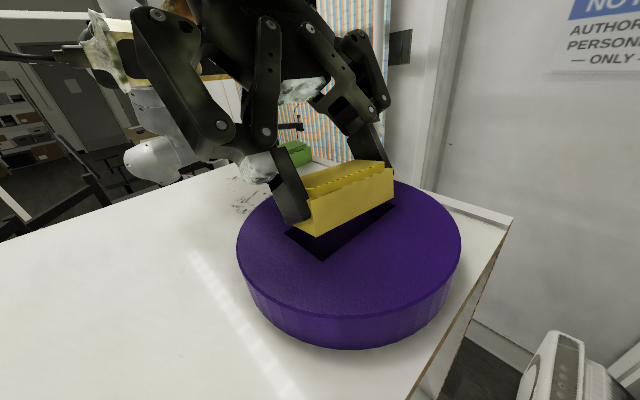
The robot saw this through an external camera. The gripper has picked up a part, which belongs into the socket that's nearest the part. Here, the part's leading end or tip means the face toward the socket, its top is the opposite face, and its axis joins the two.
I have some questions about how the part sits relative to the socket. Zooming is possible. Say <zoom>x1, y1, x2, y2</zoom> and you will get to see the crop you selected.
<zoom>180, 120, 410, 350</zoom>
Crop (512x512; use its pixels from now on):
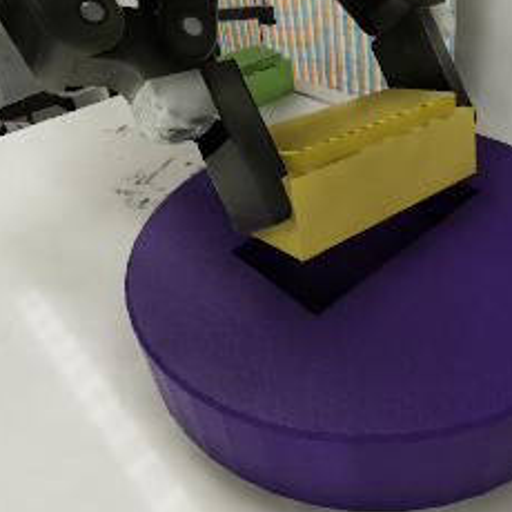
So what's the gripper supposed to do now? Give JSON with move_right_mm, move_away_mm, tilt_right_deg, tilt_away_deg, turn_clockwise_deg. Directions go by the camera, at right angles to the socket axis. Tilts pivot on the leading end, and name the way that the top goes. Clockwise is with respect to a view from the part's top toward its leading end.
{"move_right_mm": 0.2, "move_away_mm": -0.5, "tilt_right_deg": 3, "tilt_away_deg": -11, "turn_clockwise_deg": -3}
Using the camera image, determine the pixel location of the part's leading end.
[358, 197]
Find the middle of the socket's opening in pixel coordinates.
[360, 219]
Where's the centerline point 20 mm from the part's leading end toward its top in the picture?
[350, 128]
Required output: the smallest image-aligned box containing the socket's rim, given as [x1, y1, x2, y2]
[230, 156, 480, 316]
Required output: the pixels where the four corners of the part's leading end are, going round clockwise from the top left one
[231, 224], [395, 155], [476, 172], [303, 261]
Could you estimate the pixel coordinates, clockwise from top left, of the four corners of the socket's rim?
[230, 251], [389, 156], [480, 191], [316, 316]
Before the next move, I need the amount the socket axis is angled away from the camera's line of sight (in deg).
54°
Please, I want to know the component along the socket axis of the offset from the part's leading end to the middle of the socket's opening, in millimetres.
7.4 mm
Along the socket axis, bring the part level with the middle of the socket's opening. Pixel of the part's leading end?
[359, 218]
